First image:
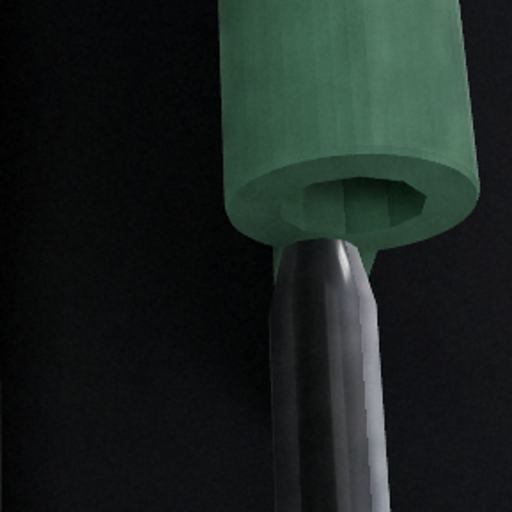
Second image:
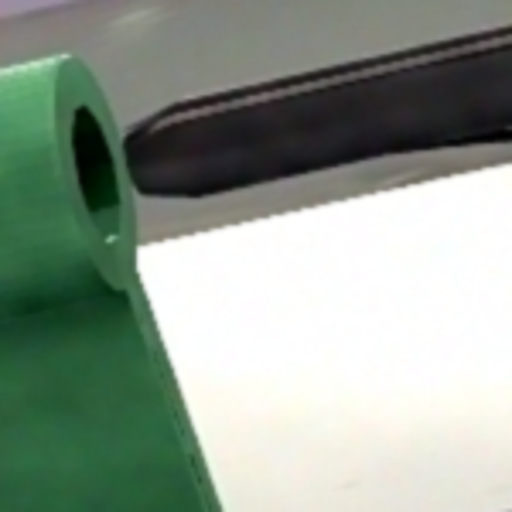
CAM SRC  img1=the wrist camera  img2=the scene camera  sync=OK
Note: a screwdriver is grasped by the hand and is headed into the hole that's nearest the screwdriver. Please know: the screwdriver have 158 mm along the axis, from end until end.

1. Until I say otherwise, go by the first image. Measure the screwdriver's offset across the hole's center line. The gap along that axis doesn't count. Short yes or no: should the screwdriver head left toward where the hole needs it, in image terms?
No
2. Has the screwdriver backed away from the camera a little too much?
No
